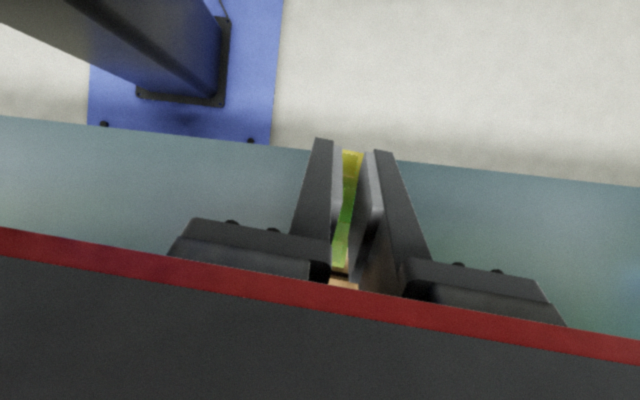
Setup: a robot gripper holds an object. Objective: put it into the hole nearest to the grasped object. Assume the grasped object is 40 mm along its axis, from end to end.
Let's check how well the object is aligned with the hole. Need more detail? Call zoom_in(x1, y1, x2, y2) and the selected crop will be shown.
zoom_in(270, 180, 410, 320)
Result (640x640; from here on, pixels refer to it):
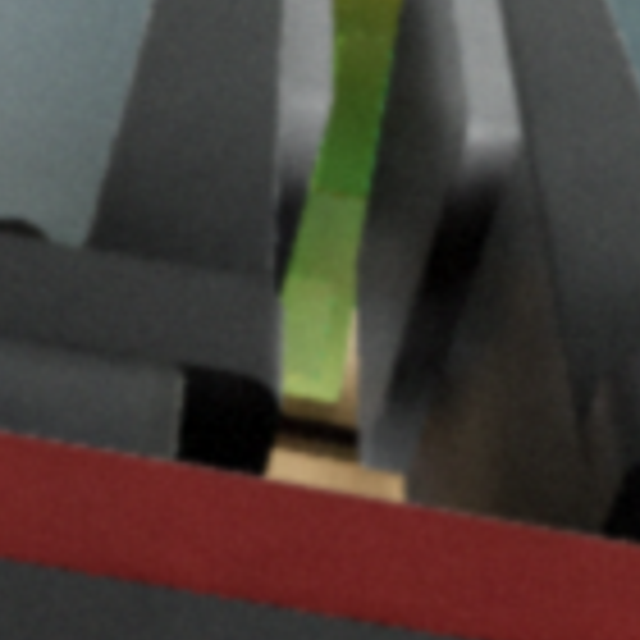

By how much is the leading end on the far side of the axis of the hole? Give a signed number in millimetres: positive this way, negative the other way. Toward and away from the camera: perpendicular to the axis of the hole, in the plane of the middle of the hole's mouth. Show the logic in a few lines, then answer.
Leading end at (280, 393), hole at (312, 429)
Gap along the axis ≈ 1.5 mm
Pushed straight in, it lands at (275, 412)
Its miss has a component of 8.7 px away from the camera
Scale that way ≈ 3.74 px/mm
Offset = 8.7 / 3.74 = 2.3 mm
Answer: +2.3

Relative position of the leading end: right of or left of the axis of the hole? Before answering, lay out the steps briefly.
Leading end at (280, 393), hole at (312, 429)
Gap along the axis ≈ 1.5 mm
Pushed straight in, it lands at (275, 412)
Its miss has a component of 39.2 px left
Scale that way ≈ 13.86 px/mm
Offset = 39.2 / 13.86 = 2.8 mm
Answer: Left

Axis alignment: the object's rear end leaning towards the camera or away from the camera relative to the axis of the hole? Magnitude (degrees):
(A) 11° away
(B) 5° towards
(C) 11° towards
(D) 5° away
A

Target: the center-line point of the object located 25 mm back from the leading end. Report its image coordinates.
(339, 59)

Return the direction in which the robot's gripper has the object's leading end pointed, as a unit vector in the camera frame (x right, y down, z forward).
[-0.18, 0.98, -0.11]

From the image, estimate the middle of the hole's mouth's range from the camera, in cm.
12.6 cm

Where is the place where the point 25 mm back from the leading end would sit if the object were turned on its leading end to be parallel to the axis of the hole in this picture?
(350, 58)

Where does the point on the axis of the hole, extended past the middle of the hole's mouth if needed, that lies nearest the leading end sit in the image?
(316, 410)

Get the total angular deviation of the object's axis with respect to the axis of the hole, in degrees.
12°
